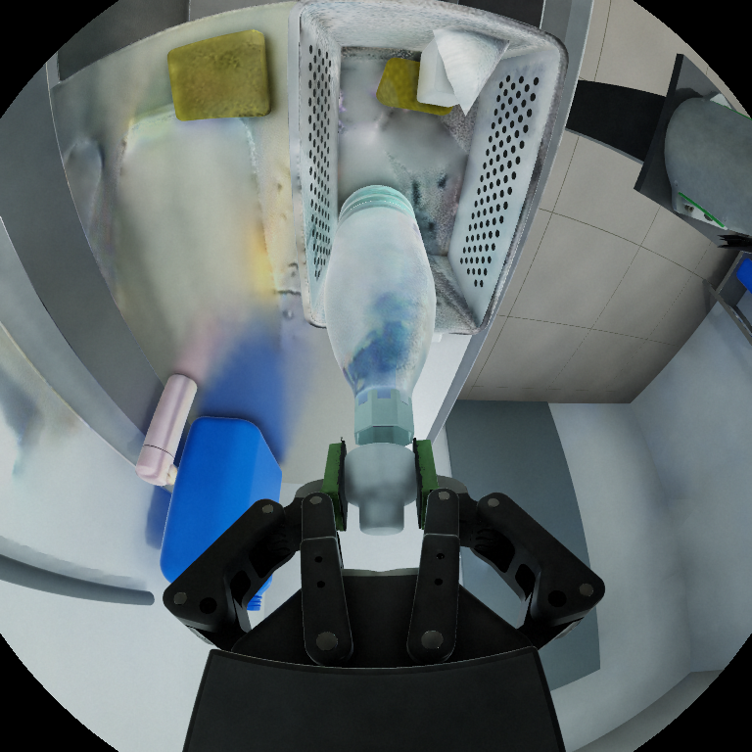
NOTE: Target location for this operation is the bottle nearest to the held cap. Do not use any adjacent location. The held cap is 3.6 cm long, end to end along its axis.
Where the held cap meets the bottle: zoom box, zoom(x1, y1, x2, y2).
zoom(300, 410, 460, 570)
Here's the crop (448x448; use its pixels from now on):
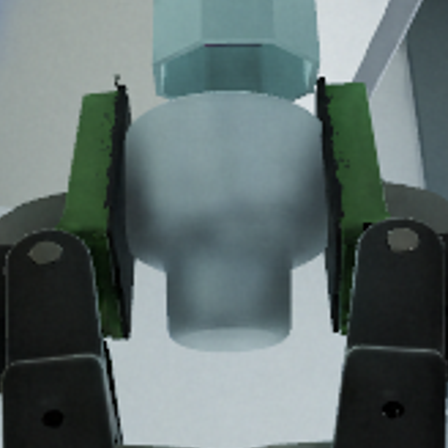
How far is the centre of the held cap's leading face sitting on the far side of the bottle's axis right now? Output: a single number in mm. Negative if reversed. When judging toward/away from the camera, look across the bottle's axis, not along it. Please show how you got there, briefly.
Leading end at (225, 137), bottle at (235, 79)
Gap along the axis ≈ 6.4 mm
Pushed straight on, it lands at (224, 104)
Its miss has a component of 24.4 px away from the camera
Scale that way ≈ 2.6 px/mm
Offset = 24.4 / 2.6 = 9.4 mm
Answer: 9.4
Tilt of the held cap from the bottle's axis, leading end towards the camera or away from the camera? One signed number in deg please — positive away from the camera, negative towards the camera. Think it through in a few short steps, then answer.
If it were straight, the held cap would be seen about 67° from end-on
It's seen about 63° from end-on
Its rear end leans 67 - 63 = 4° towards the camera, so its leading end points away from the camera
Answer: 4
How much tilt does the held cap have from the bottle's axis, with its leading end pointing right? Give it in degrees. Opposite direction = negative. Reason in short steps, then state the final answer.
Leading end at (225, 137)
30 mm back along its center line: (228, 305)
If it were straight, that would be at (228, 307)
The difference has a component of 0.2 px right
At about 6.38 px/mm, that's 0.2 / 6.38 = 0.0 mm
Its rear end leans asin(0.0 / 30) = 0° that way
Answer: 0
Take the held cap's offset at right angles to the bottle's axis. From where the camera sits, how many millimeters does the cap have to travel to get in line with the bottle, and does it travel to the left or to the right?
1.9 mm, to the right
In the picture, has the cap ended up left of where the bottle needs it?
Yes
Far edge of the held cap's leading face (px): (227, 178)
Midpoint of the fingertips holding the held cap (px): (226, 128)
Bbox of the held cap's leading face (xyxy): [125, 87, 325, 178]
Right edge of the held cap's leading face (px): (325, 134)
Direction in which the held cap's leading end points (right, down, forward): [-0.01, -0.74, 0.67]
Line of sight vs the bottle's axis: 63 deg
